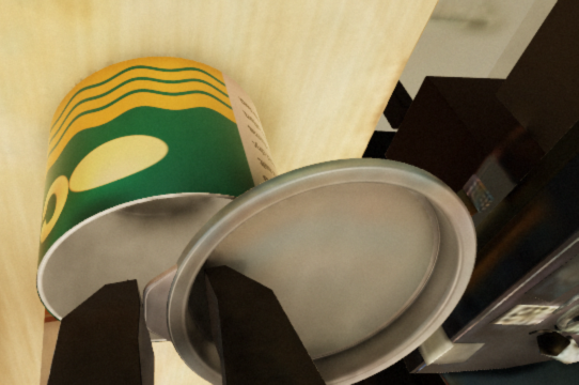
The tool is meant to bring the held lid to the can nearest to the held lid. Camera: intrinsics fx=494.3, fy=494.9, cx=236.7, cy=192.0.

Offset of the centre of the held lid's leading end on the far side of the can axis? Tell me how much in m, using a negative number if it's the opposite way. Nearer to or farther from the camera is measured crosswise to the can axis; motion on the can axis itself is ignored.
-0.0071
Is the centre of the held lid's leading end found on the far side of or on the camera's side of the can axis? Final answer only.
camera's side
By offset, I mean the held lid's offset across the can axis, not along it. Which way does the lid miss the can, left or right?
right
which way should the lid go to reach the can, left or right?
left
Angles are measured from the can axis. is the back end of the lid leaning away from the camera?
no
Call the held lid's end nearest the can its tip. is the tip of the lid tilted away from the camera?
yes
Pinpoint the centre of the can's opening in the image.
(176, 280)
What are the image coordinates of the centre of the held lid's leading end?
(313, 272)
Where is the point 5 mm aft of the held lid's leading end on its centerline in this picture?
(321, 288)
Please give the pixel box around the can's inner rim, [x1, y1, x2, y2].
[43, 197, 297, 339]
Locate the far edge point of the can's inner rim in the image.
(199, 334)
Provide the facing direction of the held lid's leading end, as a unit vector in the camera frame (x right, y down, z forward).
[-0.19, -0.56, 0.81]
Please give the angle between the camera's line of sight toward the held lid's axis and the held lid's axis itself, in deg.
48
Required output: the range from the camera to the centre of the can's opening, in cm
12.5 cm
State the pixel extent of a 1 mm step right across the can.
4.1
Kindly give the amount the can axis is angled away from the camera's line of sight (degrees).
58
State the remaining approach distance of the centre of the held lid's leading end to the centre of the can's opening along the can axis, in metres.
0.0107 m
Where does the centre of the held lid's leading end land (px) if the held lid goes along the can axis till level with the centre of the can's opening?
(300, 234)
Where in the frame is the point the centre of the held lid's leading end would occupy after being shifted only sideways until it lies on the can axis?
(181, 319)
